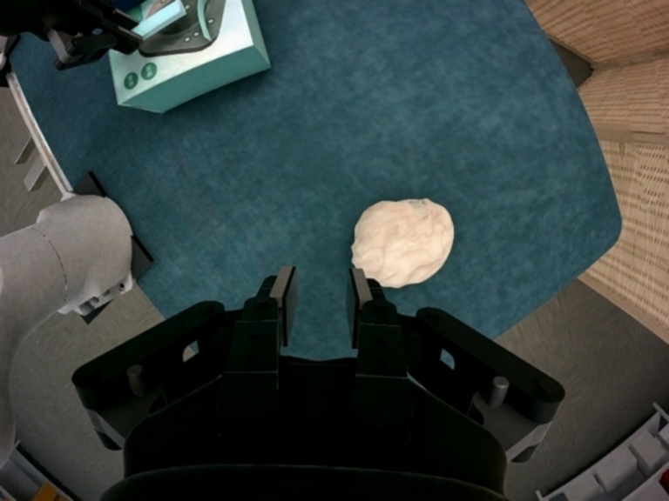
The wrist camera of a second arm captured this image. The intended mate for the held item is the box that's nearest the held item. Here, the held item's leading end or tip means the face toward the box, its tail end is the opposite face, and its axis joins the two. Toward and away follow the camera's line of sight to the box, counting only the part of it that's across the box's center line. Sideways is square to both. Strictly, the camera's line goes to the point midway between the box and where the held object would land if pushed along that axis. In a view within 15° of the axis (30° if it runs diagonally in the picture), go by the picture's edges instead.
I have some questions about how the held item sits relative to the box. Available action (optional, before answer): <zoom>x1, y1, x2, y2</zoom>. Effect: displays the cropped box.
<zoom>50, 0, 360, 310</zoom>
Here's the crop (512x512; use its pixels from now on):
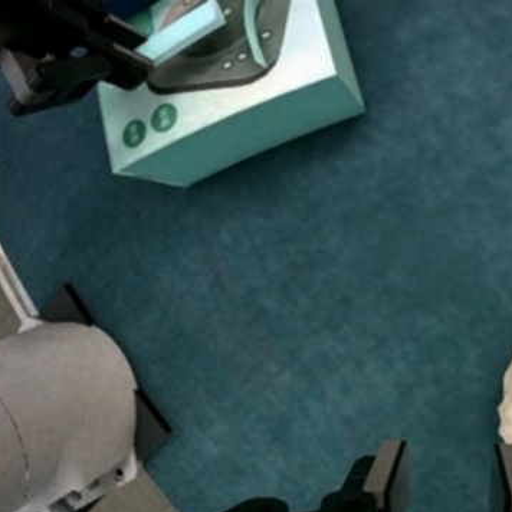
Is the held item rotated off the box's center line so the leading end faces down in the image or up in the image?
down
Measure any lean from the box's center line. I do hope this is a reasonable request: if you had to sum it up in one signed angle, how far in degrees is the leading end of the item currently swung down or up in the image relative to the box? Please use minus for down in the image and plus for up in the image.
-7°
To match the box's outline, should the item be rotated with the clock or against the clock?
with
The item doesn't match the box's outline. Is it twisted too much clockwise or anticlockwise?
anticlockwise
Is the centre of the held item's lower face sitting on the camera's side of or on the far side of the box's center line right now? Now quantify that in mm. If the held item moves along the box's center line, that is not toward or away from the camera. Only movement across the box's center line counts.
5 mm to the far side
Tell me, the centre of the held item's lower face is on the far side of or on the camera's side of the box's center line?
far side
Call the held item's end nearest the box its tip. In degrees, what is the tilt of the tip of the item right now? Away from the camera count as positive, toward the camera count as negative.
-11°
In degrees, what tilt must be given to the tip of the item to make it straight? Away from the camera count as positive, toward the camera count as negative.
+11°
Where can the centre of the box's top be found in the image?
(198, 49)
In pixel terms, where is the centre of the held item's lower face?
(165, 48)
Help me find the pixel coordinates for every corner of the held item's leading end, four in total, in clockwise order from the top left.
(112, 75), (219, 3), (225, 23), (116, 95)
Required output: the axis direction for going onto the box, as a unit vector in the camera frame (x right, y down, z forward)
[-0.01, -0.30, 0.95]
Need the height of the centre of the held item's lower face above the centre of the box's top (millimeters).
24
